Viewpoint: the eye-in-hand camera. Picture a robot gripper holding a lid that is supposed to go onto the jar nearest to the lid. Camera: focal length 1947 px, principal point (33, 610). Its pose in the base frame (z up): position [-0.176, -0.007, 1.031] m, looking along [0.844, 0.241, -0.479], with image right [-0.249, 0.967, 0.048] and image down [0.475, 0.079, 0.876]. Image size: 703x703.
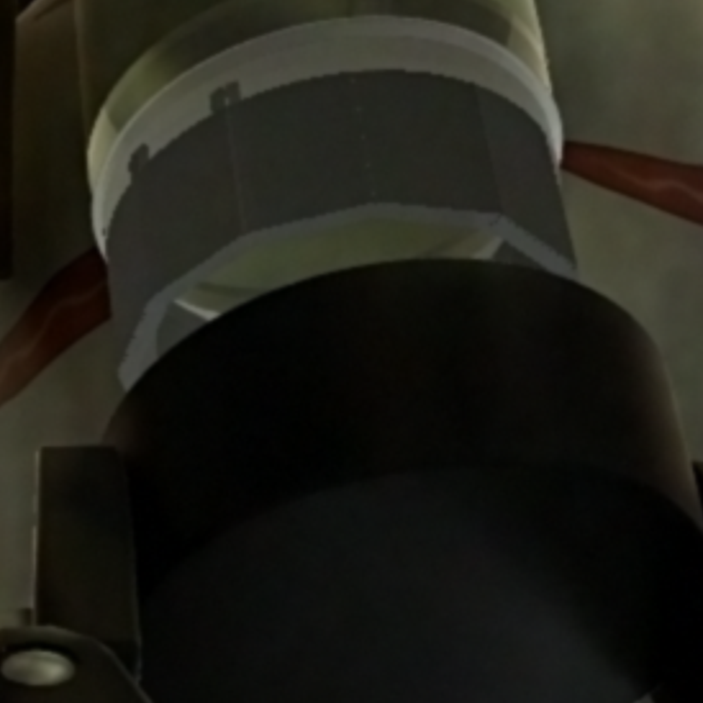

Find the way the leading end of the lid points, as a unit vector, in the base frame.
[0.09, 0.04, -0.99]
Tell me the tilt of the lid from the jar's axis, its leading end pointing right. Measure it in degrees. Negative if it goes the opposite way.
-1
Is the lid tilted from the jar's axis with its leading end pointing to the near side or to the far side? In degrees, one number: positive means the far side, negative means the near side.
6
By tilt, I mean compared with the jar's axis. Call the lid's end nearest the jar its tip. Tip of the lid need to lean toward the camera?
Yes
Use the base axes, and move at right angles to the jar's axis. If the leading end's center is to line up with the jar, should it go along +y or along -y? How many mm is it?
+y, 3 mm
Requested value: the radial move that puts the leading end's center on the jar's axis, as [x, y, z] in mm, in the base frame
[7.3, 3.0, 0.0]
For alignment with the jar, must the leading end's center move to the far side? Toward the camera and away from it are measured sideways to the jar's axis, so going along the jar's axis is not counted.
yes
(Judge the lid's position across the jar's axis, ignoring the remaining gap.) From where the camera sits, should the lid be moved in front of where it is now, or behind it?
behind
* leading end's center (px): (377, 458)
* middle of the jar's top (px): (352, 358)
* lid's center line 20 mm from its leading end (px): (410, 650)
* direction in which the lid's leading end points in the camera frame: [-0.03, -0.82, 0.57]
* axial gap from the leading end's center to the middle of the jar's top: 16 mm
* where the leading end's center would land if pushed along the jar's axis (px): (353, 307)
